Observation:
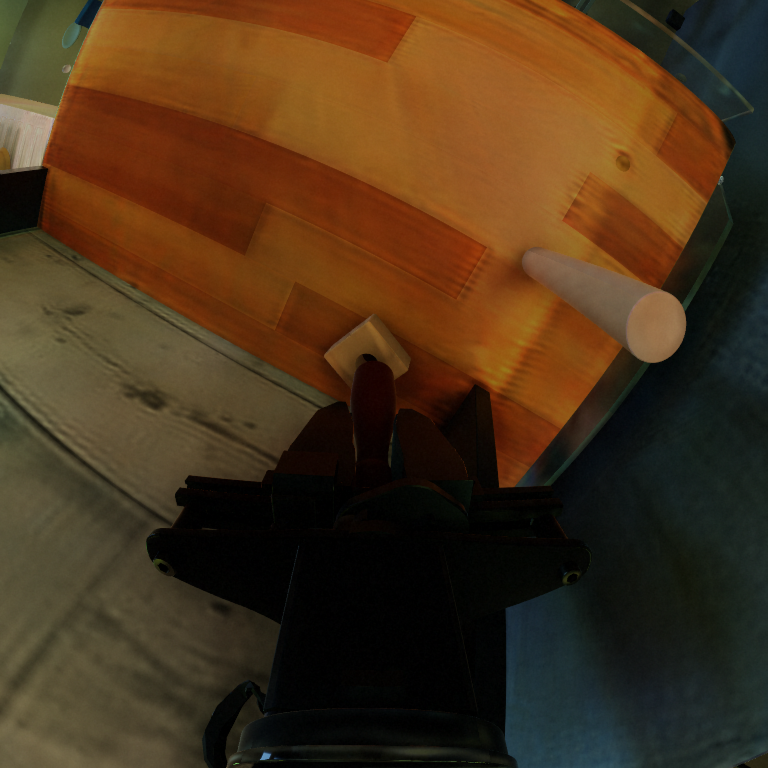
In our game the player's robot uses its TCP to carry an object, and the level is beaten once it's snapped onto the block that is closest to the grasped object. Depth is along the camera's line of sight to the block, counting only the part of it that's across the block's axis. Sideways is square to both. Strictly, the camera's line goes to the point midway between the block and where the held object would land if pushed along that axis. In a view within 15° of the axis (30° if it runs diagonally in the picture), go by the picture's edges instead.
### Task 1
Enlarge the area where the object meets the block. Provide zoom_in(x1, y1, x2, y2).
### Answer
zoom_in(260, 290, 530, 560)
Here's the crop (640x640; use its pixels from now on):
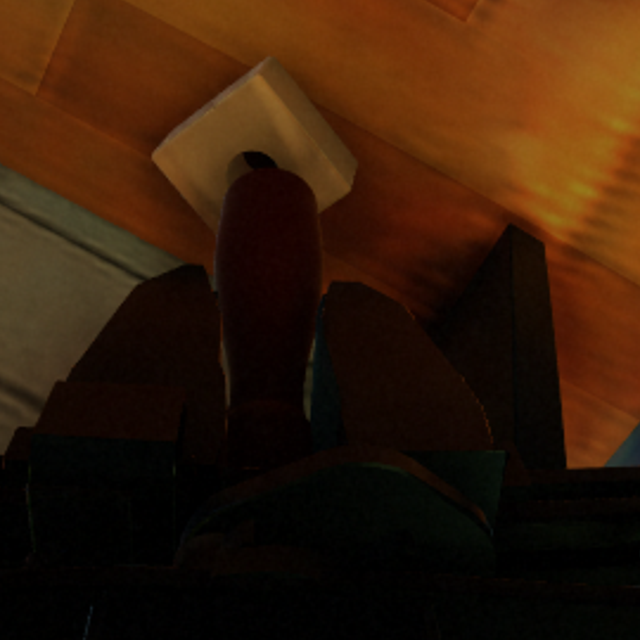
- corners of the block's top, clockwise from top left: [147, 156], [258, 72], [352, 191], [240, 267]
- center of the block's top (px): [248, 173]
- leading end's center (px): [270, 205]
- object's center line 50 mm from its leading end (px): [266, 409]
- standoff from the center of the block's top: 16.2 mm
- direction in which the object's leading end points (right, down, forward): [-0.01, -0.59, 0.81]
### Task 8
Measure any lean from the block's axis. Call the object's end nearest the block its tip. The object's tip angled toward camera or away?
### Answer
toward
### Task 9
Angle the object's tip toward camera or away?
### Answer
away
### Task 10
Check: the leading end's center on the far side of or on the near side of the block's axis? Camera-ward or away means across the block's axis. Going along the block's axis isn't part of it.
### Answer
near side
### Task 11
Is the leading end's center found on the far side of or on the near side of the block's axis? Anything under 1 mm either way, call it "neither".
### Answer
near side
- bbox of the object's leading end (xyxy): [222, 165, 317, 243]
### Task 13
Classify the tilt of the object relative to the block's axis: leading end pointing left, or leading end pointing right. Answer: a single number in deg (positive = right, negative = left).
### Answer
-13
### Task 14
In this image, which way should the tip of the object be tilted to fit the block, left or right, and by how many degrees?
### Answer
Right, 13 degrees
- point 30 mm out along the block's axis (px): [214, 234]
